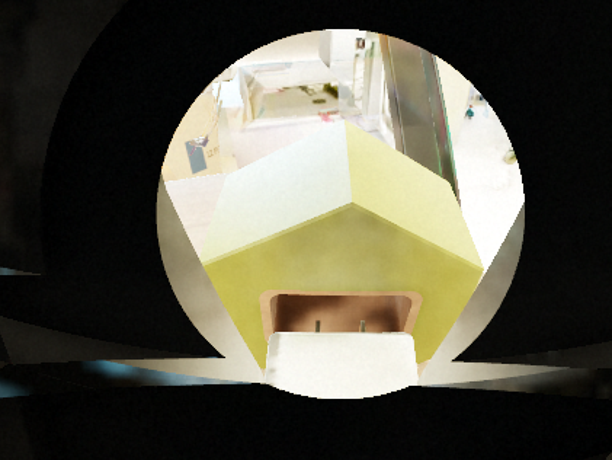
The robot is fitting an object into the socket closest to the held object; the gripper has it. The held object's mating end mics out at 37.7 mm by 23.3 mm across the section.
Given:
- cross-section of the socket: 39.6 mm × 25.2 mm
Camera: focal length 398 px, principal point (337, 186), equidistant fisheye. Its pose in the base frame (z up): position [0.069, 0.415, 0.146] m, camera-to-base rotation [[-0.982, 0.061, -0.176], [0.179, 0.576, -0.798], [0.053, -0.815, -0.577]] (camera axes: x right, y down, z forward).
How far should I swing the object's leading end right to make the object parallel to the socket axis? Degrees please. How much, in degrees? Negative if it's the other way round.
-1
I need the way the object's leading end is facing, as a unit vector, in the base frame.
[-0.17, -0.98, 0.06]
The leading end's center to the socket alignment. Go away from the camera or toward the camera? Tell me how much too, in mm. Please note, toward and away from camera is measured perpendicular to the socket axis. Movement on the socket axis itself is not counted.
Toward, 0.4 mm
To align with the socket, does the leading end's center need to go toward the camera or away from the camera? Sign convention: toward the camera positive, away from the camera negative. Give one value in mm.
0.4
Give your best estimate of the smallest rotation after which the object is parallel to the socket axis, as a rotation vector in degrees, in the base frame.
[4, -1, 1]
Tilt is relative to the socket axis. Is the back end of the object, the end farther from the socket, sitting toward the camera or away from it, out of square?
Away from it
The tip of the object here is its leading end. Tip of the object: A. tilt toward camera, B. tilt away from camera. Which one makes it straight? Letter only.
B
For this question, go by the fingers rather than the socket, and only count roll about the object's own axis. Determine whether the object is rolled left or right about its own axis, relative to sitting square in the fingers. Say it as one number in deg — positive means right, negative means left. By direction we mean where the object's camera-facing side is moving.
1
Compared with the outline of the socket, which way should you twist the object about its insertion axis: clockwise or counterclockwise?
Twist it clockwise.
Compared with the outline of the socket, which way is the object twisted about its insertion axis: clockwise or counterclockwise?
It's twisted counterclockwise.
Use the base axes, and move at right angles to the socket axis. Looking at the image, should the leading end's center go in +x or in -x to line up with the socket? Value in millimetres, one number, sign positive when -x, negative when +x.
-0.2
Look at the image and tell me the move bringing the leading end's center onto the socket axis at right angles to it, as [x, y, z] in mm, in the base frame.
[0.2, 0.0, 0.3]
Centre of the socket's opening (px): (339, 322)
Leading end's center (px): (340, 325)
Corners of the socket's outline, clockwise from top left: (268, 293), (414, 295), (399, 344), (274, 343)
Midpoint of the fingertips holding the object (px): (336, 408)
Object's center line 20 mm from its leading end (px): (341, 388)
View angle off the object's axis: 59 deg
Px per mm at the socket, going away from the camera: 1.9
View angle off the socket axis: 55 deg
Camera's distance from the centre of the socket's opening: 11.8 cm
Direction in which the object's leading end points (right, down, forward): [-0.01, -0.63, 0.78]
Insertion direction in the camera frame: [-0.03, -0.58, 0.82]
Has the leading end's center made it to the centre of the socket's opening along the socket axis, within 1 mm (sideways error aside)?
Yes
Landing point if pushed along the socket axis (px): (340, 323)
